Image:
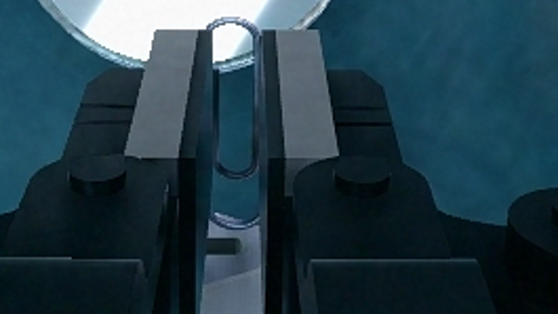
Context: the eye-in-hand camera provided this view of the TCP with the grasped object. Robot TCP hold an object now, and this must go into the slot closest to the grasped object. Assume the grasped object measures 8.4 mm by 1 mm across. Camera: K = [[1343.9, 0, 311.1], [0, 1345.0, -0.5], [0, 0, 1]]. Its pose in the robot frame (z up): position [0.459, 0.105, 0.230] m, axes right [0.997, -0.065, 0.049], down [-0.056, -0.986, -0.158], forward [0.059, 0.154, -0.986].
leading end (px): (234, 229)
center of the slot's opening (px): (195, 245)
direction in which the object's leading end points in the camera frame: [-0.02, 0.94, 0.34]
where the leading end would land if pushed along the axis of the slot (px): (234, 238)
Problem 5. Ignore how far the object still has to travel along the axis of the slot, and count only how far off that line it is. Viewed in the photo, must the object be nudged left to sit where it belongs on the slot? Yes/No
Yes
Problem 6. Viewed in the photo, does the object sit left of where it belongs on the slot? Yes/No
No
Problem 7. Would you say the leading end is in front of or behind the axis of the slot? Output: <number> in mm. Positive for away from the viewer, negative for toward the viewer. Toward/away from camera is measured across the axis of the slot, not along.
1.6
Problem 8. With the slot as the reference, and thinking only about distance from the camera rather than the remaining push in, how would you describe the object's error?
Further from the camera than the target
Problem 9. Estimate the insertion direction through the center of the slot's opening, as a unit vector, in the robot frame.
[-0.06, -0.88, -0.48]
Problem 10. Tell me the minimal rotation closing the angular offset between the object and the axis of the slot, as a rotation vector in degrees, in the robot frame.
[0, 0, 0]
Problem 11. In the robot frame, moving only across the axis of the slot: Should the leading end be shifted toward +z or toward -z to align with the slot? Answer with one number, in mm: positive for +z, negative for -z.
1.5
